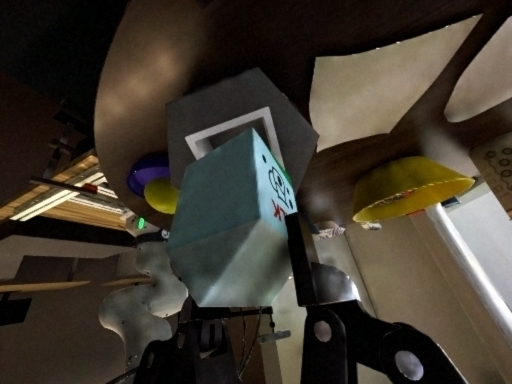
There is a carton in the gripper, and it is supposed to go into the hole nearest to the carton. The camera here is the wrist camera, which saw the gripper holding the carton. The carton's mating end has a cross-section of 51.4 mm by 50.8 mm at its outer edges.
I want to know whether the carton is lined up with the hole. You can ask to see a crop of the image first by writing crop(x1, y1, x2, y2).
crop(110, 30, 410, 330)
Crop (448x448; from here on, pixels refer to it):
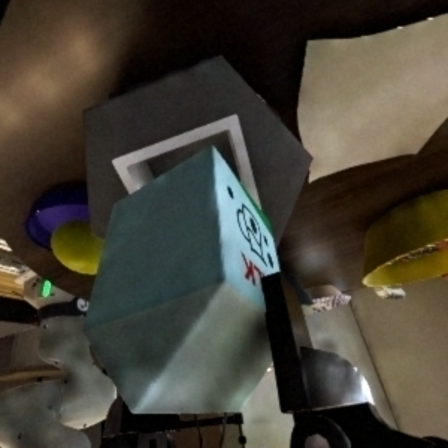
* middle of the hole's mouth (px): [196, 197]
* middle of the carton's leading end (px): [196, 212]
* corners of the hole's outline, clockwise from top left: [124, 167], [229, 128], [256, 224], [170, 251]
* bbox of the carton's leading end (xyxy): [112, 142, 269, 255]
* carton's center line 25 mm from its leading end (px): [197, 258]
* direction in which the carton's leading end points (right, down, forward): [-0.06, -0.81, 0.59]
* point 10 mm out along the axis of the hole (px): [196, 206]
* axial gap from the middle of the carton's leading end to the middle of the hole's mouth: 17.4 mm
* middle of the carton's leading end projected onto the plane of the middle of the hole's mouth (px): [196, 196]
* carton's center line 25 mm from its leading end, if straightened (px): [197, 243]
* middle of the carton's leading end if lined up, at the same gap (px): [196, 213]
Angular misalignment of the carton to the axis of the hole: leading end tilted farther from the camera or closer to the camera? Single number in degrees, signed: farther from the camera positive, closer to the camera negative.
-20
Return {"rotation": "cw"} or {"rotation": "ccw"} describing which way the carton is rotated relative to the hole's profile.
{"rotation": "ccw"}
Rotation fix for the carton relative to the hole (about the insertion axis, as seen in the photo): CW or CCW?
CW
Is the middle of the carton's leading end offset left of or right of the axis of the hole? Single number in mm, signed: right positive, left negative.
0.2
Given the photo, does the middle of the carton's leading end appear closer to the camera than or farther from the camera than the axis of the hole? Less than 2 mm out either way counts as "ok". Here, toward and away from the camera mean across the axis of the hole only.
ok
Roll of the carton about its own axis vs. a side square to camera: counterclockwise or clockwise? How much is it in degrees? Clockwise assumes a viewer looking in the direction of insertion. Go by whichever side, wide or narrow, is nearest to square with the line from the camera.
35° counterclockwise
